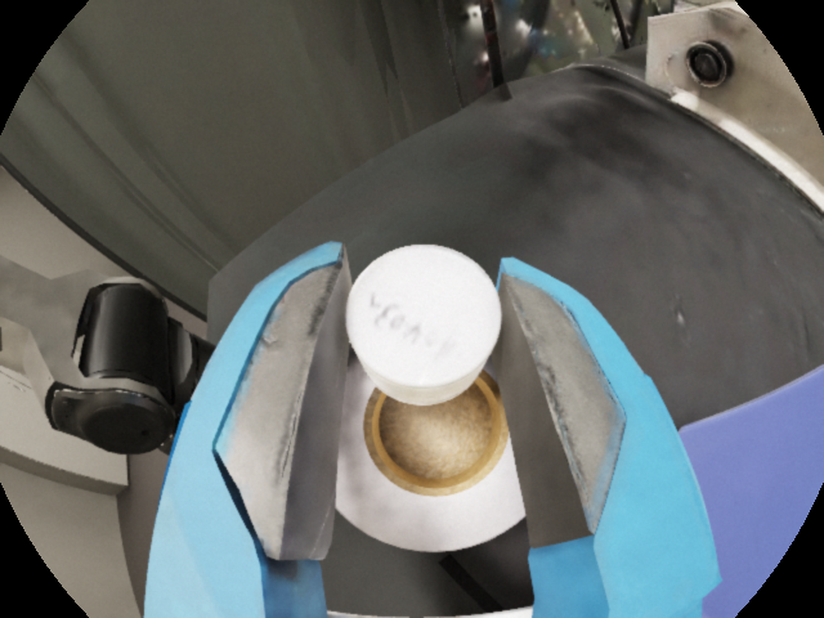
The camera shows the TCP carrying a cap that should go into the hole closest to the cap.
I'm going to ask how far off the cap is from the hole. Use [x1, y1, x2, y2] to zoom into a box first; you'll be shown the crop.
[180, 60, 650, 530]
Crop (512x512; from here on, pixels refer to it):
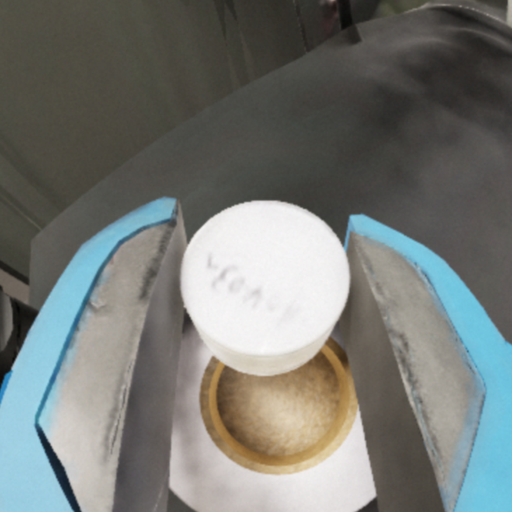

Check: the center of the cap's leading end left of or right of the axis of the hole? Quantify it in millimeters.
4.2 mm left

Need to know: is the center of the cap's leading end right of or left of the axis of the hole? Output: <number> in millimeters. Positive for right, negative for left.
-4.2

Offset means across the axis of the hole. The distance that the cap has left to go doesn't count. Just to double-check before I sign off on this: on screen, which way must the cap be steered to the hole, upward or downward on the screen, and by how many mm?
Downward, 26.9 mm

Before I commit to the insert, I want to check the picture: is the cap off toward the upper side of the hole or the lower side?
It's off toward the upper side in the picture.

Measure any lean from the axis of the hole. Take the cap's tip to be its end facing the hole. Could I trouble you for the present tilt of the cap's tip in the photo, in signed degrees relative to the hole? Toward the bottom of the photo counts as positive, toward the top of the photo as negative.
+6°

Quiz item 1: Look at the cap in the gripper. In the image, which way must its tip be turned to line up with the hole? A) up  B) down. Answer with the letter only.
A
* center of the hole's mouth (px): (279, 398)
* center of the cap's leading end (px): (264, 304)
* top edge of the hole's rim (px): (279, 328)
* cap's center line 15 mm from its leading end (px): (264, 284)
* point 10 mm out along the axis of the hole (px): (281, 400)

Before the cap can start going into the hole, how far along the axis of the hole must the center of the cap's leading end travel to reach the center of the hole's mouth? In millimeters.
Hard to tell when looking along the axis: roughly 0 to 9 mm. A side view would settle it.
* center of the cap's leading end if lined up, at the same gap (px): (280, 399)
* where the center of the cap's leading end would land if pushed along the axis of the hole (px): (264, 308)
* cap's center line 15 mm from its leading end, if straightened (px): (263, 290)
